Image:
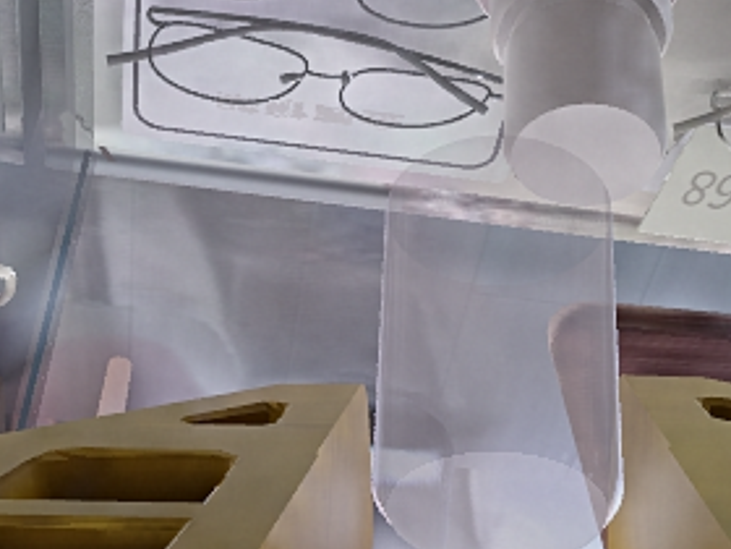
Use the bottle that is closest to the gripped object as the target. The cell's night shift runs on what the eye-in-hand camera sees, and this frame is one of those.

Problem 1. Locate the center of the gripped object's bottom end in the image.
(498, 214)

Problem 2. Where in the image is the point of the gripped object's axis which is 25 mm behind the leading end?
(496, 511)

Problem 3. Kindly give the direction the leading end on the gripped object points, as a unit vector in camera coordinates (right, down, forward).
[0.05, -0.76, 0.65]

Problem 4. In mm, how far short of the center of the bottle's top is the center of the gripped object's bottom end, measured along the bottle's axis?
8.2 mm

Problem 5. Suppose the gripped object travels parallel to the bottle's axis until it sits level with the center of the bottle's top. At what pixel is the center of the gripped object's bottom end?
(498, 133)

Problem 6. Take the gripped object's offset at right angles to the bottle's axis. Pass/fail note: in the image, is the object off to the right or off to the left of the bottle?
Off to the left

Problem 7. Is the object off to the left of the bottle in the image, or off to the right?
It's off to the left.

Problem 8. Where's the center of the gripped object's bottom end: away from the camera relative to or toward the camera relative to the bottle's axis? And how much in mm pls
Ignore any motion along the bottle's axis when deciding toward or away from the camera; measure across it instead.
toward, 2.9 mm

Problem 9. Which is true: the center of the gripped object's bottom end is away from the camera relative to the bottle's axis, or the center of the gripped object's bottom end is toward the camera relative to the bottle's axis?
toward

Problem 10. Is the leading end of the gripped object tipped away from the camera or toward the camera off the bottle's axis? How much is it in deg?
away, 1°
